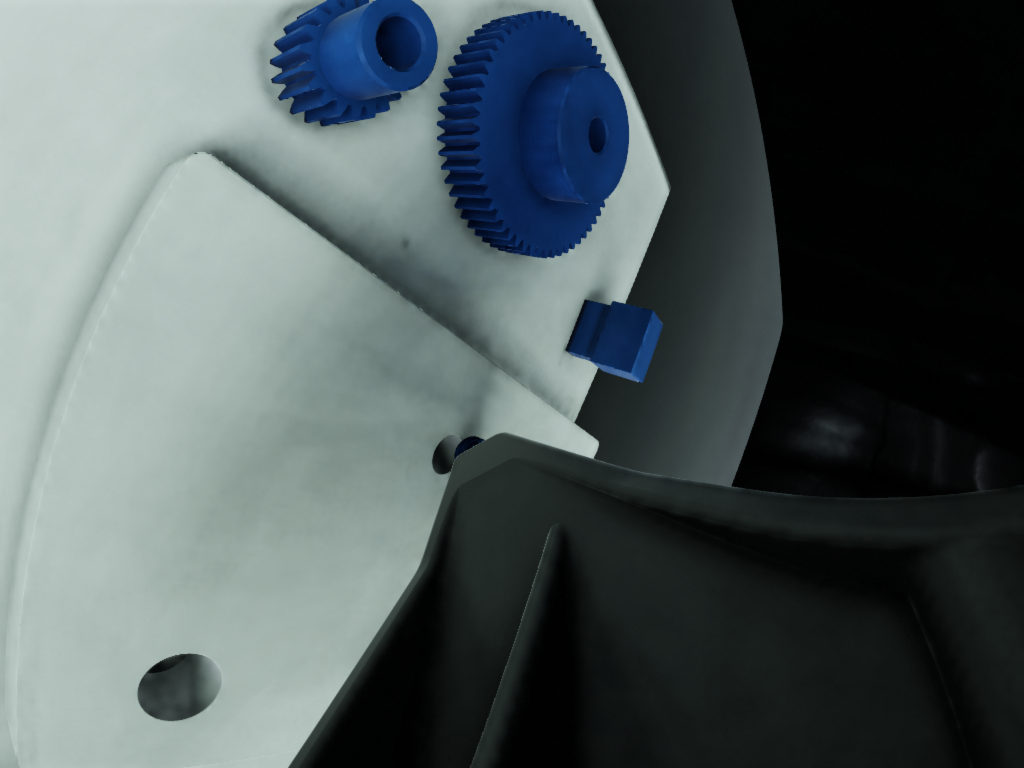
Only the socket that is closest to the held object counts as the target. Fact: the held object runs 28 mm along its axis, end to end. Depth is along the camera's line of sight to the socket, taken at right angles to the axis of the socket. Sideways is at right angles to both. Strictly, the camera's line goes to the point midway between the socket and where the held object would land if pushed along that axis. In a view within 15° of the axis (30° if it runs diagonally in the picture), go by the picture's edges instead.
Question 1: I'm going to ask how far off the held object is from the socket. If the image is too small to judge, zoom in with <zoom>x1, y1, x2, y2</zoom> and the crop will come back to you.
<zoom>430, 400, 530, 500</zoom>
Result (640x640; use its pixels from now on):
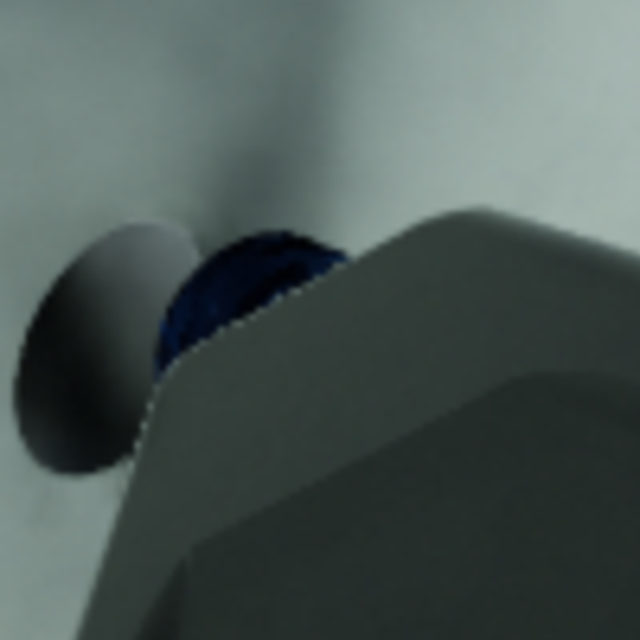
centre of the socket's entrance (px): (116, 351)
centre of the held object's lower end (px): (256, 343)
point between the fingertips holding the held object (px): (476, 415)
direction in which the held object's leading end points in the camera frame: [-0.52, -0.11, 0.85]
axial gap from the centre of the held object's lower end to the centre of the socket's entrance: 2.3 mm
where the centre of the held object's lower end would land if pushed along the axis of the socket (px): (208, 319)

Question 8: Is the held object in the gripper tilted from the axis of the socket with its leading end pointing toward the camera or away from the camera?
away

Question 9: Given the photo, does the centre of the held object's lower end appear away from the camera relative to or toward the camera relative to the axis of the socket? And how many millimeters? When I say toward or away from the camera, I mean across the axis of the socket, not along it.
away, 3.9 mm
